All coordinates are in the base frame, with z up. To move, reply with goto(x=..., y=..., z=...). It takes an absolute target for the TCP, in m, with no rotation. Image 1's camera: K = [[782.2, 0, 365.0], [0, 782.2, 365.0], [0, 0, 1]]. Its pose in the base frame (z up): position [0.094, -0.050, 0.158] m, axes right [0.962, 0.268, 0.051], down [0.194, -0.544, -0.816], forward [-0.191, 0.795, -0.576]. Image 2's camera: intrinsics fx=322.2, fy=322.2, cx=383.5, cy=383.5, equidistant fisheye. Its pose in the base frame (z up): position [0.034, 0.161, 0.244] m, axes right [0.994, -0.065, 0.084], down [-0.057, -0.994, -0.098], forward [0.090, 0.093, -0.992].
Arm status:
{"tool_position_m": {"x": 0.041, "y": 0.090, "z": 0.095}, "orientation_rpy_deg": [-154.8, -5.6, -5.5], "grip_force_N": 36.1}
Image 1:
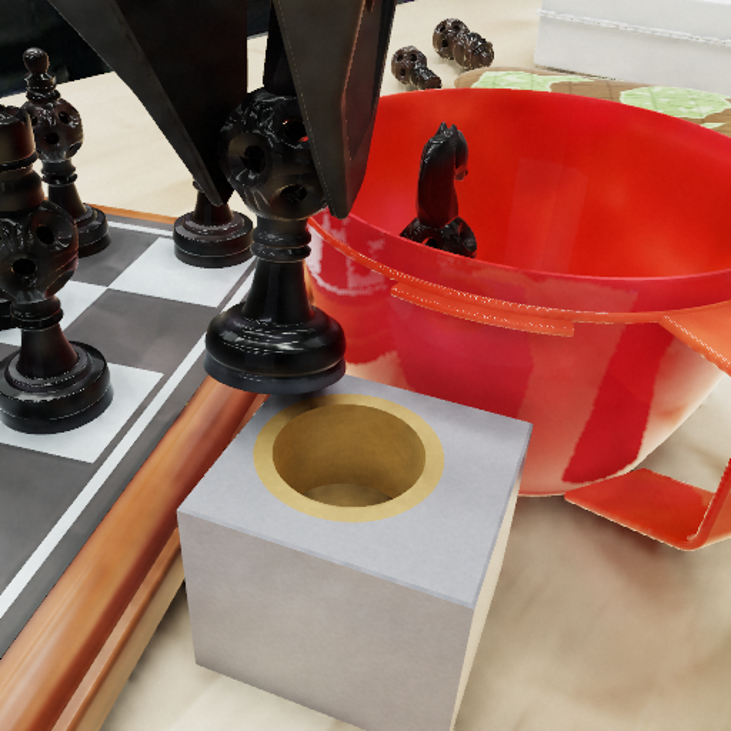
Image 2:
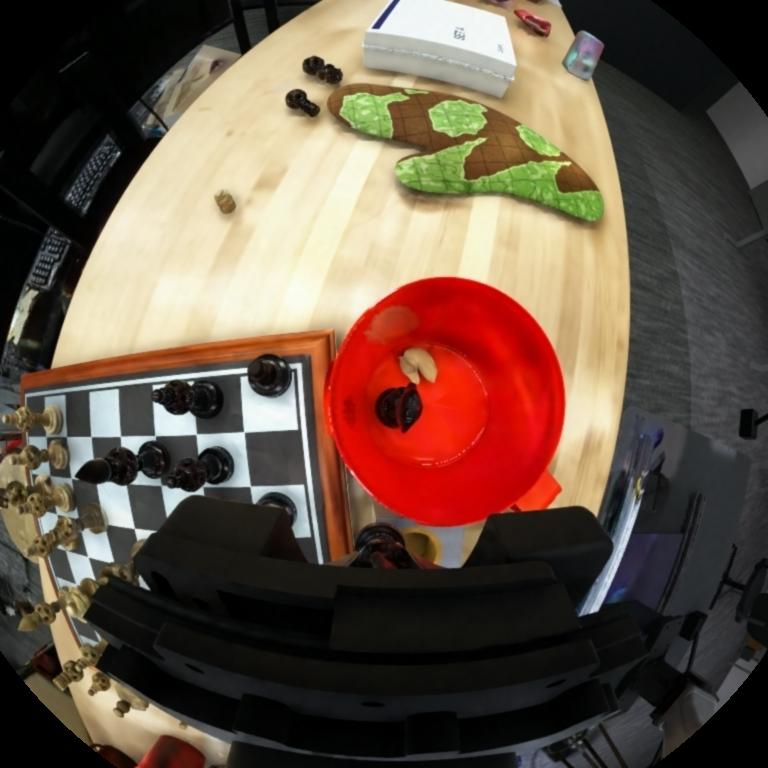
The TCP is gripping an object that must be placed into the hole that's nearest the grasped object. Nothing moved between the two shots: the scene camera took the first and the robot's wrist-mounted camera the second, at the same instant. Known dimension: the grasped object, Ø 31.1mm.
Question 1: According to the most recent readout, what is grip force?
36.1 N

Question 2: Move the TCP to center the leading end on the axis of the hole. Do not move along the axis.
goto(x=0.062, y=0.078, z=0.095)
